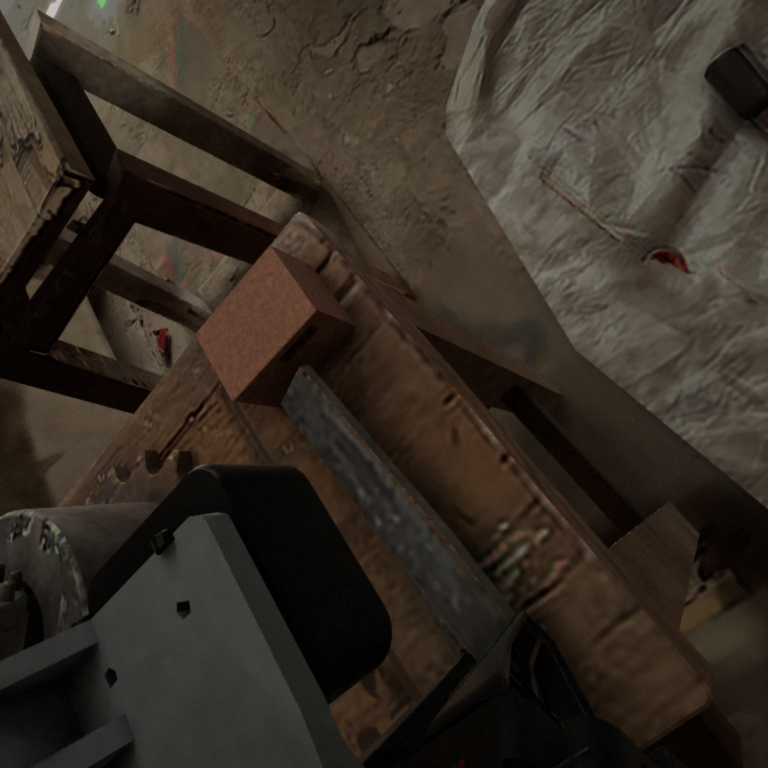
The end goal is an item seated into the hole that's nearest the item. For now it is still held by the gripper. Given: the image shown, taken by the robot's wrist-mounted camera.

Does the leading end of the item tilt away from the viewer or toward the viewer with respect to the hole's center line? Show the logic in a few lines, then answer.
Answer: If it were straight, the item would be seen about 60° from end-on
It's seen about 62° from end-on
Its rear end leans 62 - 60 = 2° away from the viewer, so its leading end points toward the viewer
So: Toward

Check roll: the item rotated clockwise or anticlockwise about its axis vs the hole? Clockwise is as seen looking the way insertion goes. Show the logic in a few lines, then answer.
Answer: Across its leading end, its midline runs from [283, 399] to [304, 365]
Matched to the hole, that would run from [279, 399] to [308, 365]
So it's rolled about 14° anticlockwise
So: Anticlockwise

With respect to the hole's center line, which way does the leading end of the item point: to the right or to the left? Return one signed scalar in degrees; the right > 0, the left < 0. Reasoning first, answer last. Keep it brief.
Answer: Leading end at [293, 382]
50 mm back along its center line: [368, 476]
If it were straight, that would be at [357, 483]
The difference has a component of 13.0 px to the right
At about 2.75 px/mm, that's 13.0 / 2.75 = 4.7 mm
Its rear end leans asin(4.7 / 50) = 5° that way, so its leading end points to the left
So: -5

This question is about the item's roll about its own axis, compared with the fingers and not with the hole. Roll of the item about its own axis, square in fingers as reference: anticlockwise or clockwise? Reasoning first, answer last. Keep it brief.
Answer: Across its leading end, its midline runs from [283, 399] to [304, 365]
Square in the fingers, that would run from [279, 399] to [308, 365]
So it's rolled about 14° anticlockwise
So: Anticlockwise

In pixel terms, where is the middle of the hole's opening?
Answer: [298, 344]

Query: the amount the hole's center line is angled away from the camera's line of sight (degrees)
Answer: 57 degrees

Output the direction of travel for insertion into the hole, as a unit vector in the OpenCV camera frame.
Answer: [-0.53, -0.74, 0.42]

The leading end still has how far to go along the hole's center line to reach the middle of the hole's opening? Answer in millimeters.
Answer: 14.5 mm

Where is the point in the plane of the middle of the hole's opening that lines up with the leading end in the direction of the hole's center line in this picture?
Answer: [277, 357]

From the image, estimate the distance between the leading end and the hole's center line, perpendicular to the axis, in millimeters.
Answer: 10.1 mm
